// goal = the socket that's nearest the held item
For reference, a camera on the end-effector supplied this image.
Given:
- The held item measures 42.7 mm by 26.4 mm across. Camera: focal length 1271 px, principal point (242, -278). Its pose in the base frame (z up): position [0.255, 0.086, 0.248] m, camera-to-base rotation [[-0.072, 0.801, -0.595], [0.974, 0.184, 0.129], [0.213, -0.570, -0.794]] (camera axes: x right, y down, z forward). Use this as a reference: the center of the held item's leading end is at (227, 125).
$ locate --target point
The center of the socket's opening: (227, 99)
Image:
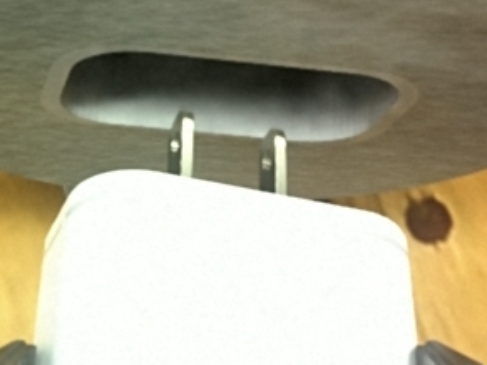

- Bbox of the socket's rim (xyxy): [61, 51, 399, 140]
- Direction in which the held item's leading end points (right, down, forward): [0.00, -0.66, 0.75]
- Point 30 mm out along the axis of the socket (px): (223, 340)
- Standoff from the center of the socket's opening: 4.5 mm
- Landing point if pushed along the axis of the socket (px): (227, 92)
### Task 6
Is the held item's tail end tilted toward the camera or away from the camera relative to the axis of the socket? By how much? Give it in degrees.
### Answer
Toward, 13°
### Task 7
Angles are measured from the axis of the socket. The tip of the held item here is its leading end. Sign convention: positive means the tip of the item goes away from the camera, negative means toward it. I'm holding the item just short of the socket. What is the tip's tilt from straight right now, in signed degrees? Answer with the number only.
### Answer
13
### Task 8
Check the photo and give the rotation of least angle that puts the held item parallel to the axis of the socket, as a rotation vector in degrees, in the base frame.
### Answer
[-1, 13, 2]
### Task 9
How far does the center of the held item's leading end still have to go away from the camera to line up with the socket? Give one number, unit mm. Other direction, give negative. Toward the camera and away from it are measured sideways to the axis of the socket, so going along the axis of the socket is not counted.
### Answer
2.9
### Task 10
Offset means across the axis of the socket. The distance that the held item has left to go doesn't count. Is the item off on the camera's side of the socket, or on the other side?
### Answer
the camera's side
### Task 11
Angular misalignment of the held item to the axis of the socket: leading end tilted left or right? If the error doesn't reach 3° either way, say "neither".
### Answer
neither
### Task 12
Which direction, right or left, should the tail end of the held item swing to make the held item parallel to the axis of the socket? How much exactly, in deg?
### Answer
Left, 1°
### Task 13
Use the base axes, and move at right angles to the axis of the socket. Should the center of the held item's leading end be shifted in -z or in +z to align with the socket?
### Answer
-z
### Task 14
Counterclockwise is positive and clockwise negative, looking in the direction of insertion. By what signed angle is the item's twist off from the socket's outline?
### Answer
-6°
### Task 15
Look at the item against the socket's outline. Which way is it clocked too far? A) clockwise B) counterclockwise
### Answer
A
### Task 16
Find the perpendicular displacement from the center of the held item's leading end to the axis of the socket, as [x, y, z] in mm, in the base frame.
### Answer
[0.0, 0.6, -2.8]
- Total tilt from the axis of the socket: 13°
